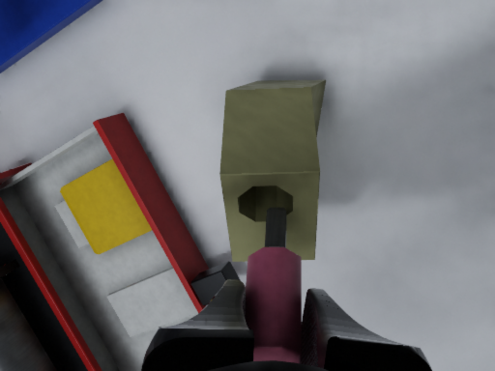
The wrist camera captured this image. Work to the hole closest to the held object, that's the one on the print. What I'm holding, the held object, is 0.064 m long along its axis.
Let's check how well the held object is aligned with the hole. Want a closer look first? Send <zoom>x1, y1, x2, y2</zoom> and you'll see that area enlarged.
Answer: <zoom>130, 111, 390, 371</zoom>
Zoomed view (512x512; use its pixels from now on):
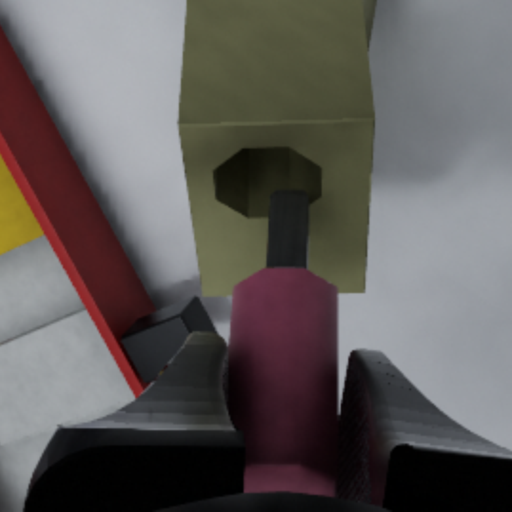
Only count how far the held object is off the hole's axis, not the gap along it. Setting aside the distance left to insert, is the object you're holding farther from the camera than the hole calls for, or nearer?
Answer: Farther
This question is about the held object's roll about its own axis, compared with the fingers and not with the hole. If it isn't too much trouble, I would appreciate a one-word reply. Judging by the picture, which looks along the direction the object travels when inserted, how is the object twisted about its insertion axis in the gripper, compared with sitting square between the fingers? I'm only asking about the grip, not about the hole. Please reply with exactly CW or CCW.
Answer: CCW
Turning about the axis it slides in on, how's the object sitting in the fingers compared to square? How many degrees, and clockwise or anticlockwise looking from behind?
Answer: 7 degrees anticlockwise
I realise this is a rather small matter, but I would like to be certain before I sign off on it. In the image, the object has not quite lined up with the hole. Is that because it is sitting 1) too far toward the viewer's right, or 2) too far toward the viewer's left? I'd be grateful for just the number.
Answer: 1
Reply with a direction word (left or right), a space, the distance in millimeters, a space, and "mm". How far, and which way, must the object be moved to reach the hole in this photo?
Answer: left 4.7 mm
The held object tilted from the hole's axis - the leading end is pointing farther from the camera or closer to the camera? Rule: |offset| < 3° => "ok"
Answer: ok
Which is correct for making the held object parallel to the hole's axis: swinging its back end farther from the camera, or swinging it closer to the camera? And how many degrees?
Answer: Closer, 1°
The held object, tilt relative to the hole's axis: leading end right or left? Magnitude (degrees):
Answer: Right, 3°
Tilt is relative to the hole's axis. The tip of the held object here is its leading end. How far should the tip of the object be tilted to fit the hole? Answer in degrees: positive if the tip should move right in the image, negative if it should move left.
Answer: -3°
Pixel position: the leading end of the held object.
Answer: (290, 197)
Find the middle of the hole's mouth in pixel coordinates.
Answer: (267, 183)
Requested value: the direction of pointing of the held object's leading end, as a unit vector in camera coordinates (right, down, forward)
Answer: [0.07, -0.75, 0.66]
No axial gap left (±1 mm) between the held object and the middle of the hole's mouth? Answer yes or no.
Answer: Yes
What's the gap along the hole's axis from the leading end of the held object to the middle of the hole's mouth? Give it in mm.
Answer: 0.2 mm
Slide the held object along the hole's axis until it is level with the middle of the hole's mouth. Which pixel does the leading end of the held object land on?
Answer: (290, 196)
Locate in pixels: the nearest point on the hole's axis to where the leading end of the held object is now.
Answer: (267, 184)
